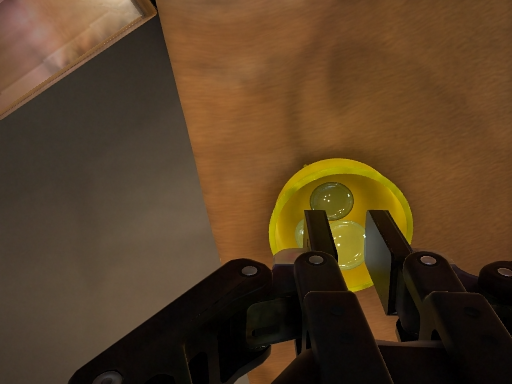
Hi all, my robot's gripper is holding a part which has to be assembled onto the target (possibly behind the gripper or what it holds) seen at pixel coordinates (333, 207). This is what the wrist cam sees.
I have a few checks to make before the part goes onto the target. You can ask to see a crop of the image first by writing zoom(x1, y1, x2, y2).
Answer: zoom(280, 160, 390, 270)
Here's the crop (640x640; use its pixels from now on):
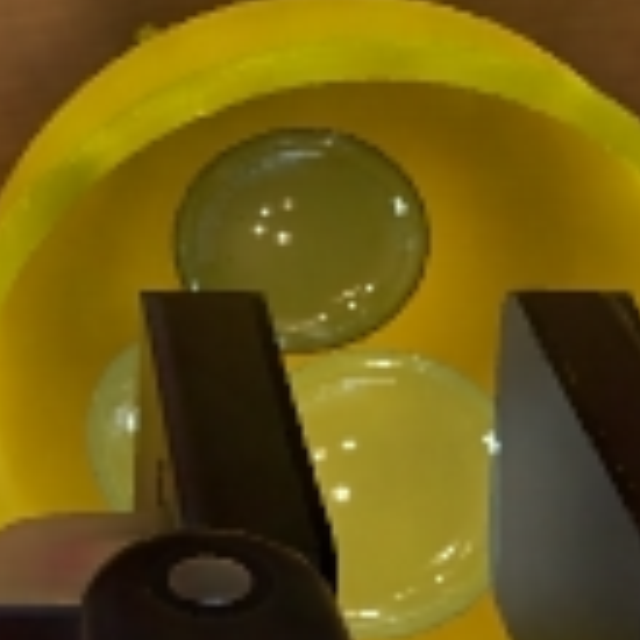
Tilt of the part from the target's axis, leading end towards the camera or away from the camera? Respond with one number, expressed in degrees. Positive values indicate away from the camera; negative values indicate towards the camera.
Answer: +5
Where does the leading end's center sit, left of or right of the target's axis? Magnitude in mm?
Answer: left, 1 mm
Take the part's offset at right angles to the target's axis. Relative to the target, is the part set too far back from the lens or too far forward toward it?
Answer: Too far forward toward the lens, 2 mm.
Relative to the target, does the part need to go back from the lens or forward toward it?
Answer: Back from the lens, 2 mm.
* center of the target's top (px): x=309, y=275
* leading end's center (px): x=362, y=480
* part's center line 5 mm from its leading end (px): x=375, y=513
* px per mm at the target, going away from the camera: 11.4
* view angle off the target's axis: 27°
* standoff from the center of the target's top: 35 mm
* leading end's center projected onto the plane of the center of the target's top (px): x=295, y=255
